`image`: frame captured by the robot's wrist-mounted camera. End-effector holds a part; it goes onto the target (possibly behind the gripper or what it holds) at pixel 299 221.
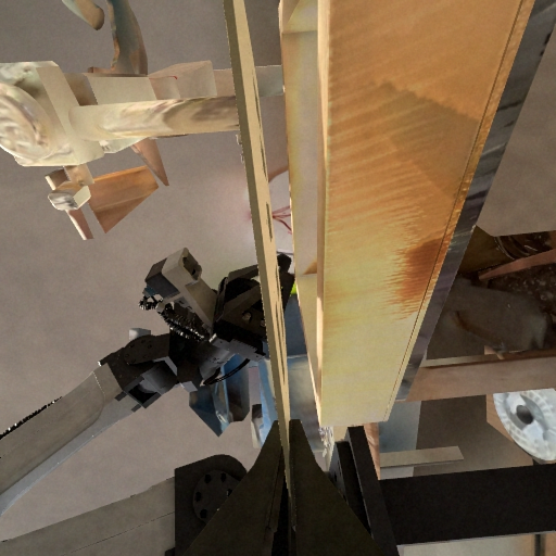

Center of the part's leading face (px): (269, 224)
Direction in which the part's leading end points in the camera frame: [0.99, -0.11, -0.03]
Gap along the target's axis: 18 mm
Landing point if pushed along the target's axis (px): (300, 221)
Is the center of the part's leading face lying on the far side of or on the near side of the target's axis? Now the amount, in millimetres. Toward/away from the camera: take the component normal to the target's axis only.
Can't tell exactly from this view: somewhere between 32 mm to the near side and 2 mm to the near side. I'd look again from closer, or from another side.
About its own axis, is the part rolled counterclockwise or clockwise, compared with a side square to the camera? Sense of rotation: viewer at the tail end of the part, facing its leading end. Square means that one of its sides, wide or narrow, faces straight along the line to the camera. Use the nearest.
Clockwise
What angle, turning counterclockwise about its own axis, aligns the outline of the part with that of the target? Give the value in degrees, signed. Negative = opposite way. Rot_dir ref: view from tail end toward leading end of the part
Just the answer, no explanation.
-23
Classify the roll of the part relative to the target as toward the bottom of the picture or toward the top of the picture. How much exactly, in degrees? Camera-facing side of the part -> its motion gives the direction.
23° up
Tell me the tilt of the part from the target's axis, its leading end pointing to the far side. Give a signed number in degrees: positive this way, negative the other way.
-1
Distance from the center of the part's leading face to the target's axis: 8 mm
